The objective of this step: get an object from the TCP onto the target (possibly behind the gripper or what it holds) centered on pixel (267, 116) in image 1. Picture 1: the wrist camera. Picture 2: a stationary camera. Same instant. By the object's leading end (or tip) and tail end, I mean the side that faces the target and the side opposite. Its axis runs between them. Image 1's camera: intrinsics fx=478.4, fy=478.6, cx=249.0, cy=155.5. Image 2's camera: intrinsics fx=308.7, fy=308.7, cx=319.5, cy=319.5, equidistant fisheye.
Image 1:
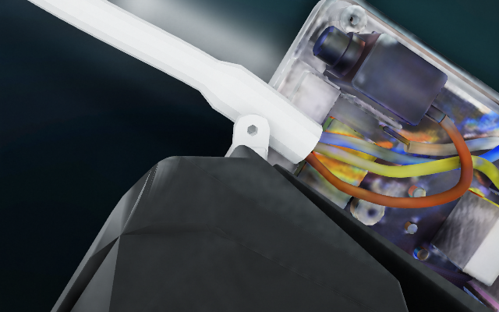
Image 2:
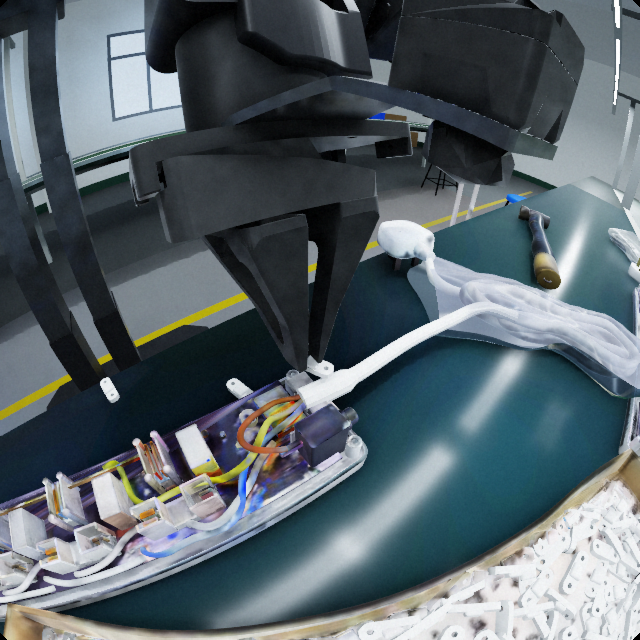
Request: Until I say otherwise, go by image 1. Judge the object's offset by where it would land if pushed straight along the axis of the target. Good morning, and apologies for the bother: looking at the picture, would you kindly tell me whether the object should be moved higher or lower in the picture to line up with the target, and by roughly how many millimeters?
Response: Higher, by 9.3 mm
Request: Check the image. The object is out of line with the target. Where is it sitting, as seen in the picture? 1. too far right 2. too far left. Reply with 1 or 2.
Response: 2
